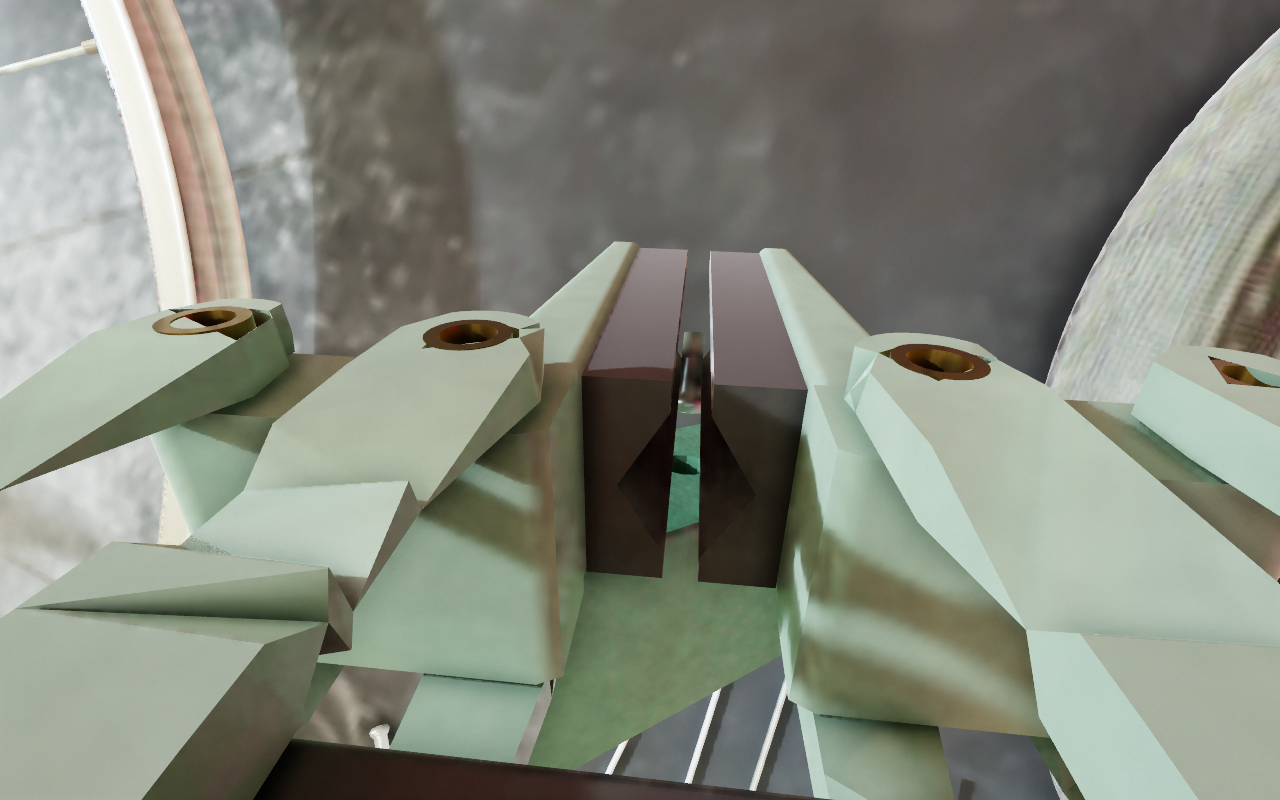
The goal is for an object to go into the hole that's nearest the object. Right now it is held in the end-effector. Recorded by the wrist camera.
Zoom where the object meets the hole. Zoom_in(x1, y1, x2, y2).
zoom_in(590, 300, 780, 490)
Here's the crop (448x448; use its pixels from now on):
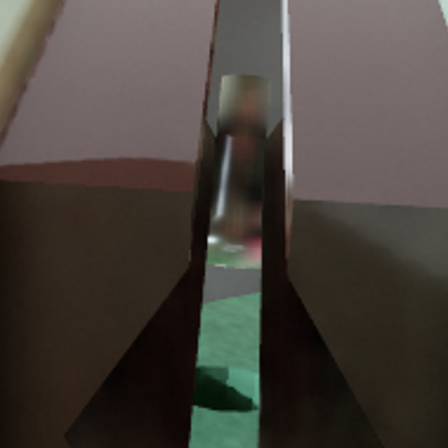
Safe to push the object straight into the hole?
Not yet. Tilt the object's tail end 21 deg to the near side, pivoting on its leading end. Then guide it straight in.
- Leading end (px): (231, 266)
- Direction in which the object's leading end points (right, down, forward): [-0.09, 0.99, -0.07]
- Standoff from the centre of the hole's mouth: 9.4 mm
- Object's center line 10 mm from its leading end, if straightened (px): (243, 129)
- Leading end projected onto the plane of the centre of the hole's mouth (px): (220, 388)
